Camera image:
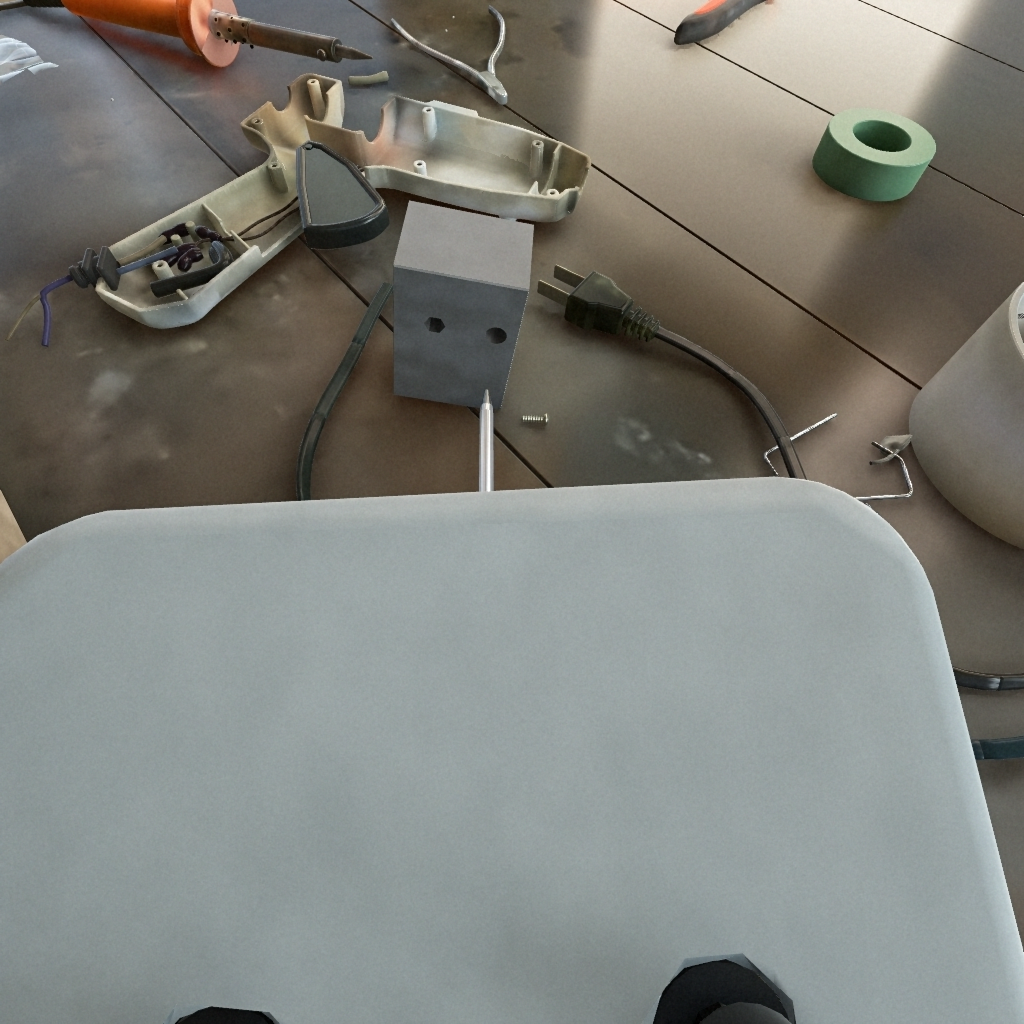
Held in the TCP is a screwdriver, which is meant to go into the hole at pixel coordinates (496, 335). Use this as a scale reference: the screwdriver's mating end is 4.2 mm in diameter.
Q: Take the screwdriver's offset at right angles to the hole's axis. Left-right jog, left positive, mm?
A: -1.1 mm
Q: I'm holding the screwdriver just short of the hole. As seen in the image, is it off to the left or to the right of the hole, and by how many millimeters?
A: To the left, 1.1 mm
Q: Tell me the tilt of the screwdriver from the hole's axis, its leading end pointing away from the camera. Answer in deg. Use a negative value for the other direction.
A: -1
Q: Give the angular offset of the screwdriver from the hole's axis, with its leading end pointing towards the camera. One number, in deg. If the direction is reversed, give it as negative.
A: 1
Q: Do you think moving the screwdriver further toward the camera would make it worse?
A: No
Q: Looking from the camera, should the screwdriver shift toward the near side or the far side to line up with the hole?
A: Near side
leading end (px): [486, 390]
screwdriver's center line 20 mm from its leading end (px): [486, 440]
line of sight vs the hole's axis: 44 degrees
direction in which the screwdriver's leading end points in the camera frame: [-0.02, -0.87, 0.49]
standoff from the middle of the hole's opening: 14.6 mm
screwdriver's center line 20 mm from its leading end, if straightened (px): [481, 439]
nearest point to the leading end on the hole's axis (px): [492, 369]
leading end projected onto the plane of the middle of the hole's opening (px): [490, 357]
